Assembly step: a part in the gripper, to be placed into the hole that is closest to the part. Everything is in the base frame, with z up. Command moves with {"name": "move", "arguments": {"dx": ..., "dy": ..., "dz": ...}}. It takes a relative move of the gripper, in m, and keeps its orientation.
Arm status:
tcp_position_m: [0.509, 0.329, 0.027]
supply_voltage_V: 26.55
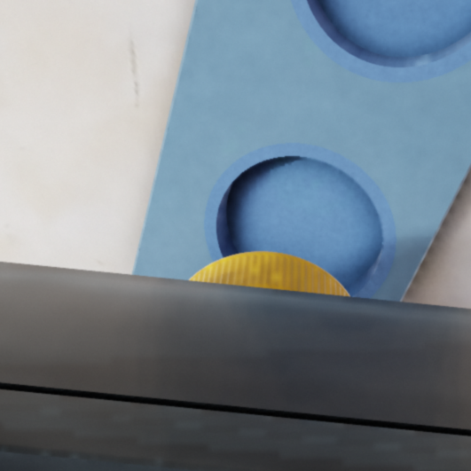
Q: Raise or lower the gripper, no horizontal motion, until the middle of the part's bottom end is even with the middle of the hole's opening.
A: {"name": "move", "arguments": {"dx": 0.000, "dy": 0.000, "dz": -0.031}}
